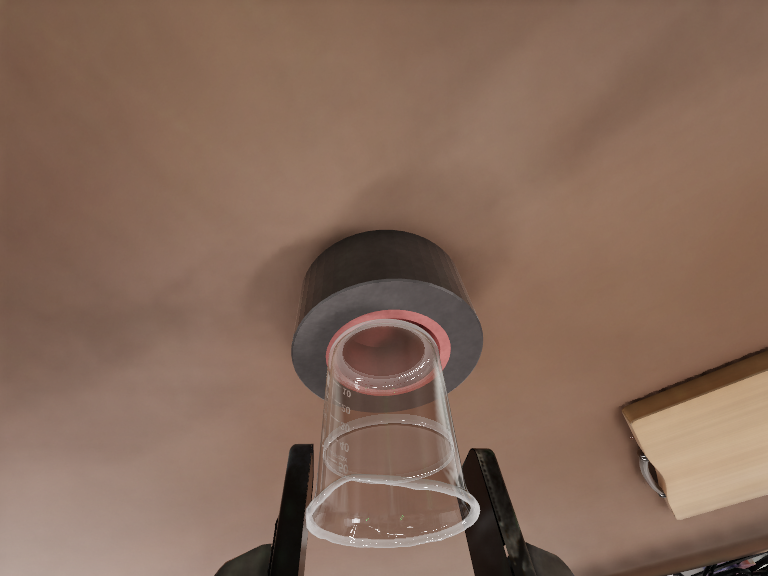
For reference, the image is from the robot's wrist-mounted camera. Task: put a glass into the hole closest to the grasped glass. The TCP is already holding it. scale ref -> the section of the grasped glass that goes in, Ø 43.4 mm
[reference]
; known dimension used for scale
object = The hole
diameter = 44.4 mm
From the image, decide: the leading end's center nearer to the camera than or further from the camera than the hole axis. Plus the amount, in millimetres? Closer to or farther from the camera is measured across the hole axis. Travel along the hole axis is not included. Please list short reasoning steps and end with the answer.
Leading end at (383, 351), hole at (388, 357)
Gap along the axis ≈ 4.4 mm
Pushed straight in, it lands at (382, 343)
Its miss has a component of 14.5 px nearer to the camera
Scale that way ≈ 1.64 px/mm
Offset = 14.5 / 1.64 = 8.8 mm
Answer: nearer, 8.8 mm

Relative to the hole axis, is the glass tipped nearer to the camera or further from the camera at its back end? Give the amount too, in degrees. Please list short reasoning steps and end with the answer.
Leading end at (383, 351)
50 mm back along its center line: (390, 482)
If it were straight, that would be at (397, 477)
The difference has a component of 4.6 px further from the camera
At about 1.6 px/mm, that's 4.6 / 1.6 = 2.9 mm
Its back end leans asin(2.9 / 50) = 3° that way, so its leading end points nearer to the camera
Answer: further, 3°

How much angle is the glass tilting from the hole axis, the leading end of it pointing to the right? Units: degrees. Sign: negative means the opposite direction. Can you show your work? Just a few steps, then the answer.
Leading end at (383, 351)
50 mm back along its center line: (390, 482)
If it were straight, that would be at (397, 477)
The difference has a component of 7.9 px to the left
At about 3.38 px/mm, that's 7.9 / 3.38 = 2.3 mm
Its back end leans asin(2.3 / 50) = 3° that way, so its leading end points to the right
Answer: 3
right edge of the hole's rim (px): (440, 351)
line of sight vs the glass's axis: 51°
